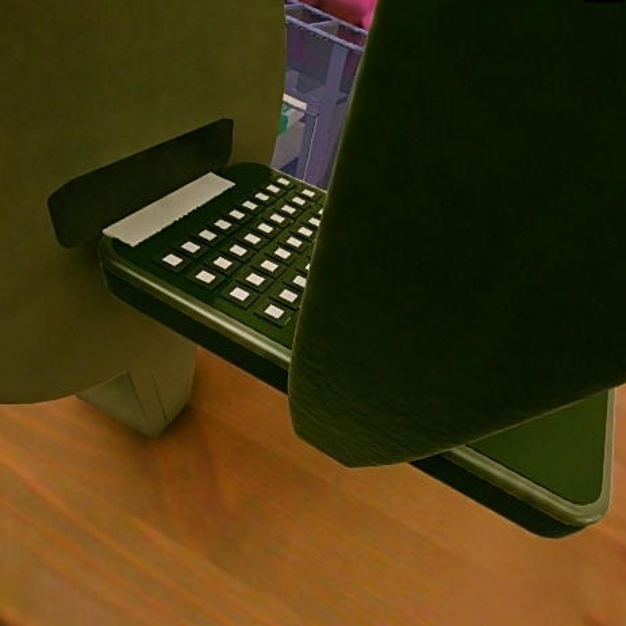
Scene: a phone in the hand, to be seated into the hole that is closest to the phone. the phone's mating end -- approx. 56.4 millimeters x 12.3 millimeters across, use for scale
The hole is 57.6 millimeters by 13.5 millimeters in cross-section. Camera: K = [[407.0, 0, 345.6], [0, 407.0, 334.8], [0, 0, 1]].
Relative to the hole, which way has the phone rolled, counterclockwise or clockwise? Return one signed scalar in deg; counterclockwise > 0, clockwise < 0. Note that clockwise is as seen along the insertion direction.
1
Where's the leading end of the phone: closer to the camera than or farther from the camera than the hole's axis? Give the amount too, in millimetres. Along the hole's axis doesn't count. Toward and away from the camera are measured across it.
2.0 mm farther
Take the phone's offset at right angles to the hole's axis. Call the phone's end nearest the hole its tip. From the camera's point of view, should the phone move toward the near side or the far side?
Toward the near side.
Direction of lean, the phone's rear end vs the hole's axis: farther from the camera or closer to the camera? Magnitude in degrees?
1° closer
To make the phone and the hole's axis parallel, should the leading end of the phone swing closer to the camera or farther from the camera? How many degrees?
1° closer
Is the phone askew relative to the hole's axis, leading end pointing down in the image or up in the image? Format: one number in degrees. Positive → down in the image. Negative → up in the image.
0
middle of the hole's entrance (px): (162, 172)
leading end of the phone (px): (176, 209)
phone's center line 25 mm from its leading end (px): (269, 254)
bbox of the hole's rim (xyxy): [47, 118, 232, 248]
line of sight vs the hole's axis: 56°
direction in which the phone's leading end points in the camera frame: [-0.89, -0.44, 0.09]
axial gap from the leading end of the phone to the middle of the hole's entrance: 5.2 mm
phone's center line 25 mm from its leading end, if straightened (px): (270, 255)
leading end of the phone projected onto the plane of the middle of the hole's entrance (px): (157, 200)
